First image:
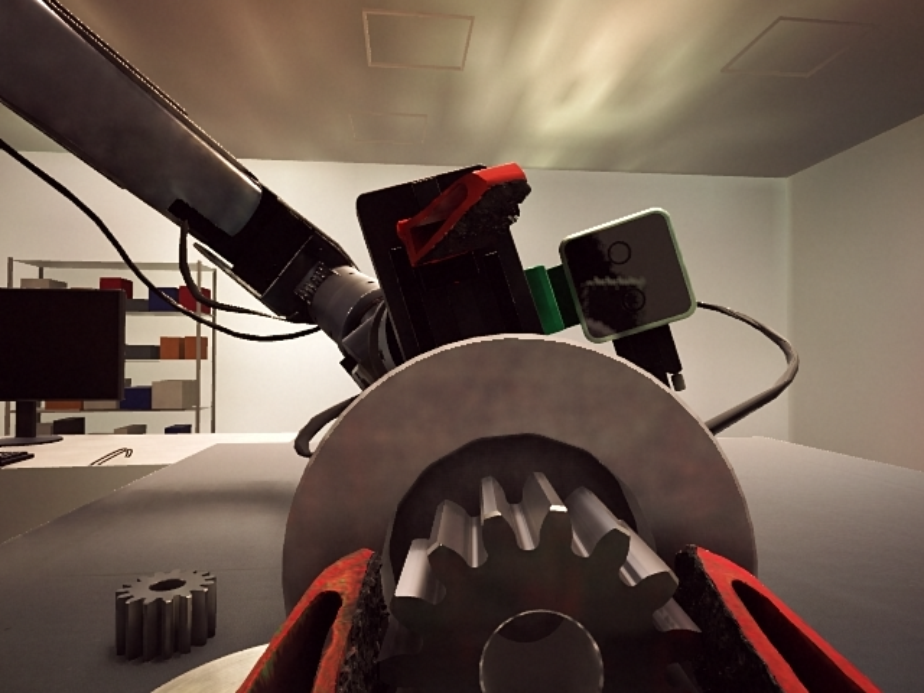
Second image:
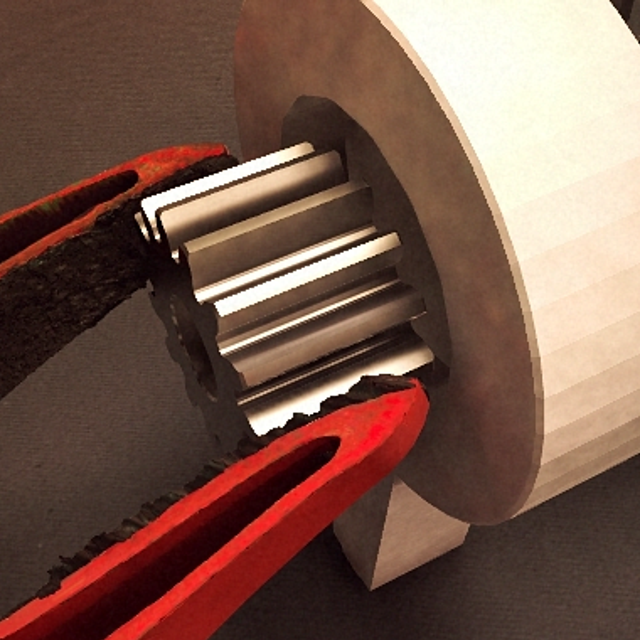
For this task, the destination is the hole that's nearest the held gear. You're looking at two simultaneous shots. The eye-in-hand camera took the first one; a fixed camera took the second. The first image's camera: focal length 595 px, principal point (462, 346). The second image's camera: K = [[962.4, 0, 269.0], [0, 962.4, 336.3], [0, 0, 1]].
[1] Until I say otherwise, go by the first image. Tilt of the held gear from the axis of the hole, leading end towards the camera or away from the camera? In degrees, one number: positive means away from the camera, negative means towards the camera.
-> 1
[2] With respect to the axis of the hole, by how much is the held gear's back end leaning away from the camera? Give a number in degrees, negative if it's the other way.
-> -1
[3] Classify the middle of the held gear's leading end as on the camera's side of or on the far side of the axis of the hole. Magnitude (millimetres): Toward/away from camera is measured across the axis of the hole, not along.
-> Far side, 3.9 mm
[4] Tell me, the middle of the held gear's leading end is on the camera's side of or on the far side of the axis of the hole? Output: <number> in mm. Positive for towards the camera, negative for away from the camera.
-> -3.9
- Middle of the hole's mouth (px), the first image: (518, 572)
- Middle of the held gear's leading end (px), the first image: (524, 596)
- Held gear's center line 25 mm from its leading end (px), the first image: (541, 671)
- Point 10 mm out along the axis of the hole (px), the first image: (523, 595)
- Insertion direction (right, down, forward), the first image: [0.02, 0.02, 1.00]
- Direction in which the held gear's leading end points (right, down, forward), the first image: [0.02, 0.03, 1.00]
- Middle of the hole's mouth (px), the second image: (356, 259)
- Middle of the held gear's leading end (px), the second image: (354, 283)
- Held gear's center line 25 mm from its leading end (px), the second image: (195, 347)
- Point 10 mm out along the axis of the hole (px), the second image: (293, 285)
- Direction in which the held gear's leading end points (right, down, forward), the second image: [0.89, -0.37, 0.26]
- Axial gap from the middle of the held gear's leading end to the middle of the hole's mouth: 0.8 mm
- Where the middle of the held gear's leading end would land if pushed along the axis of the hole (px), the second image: (359, 281)
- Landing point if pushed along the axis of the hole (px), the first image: (523, 594)
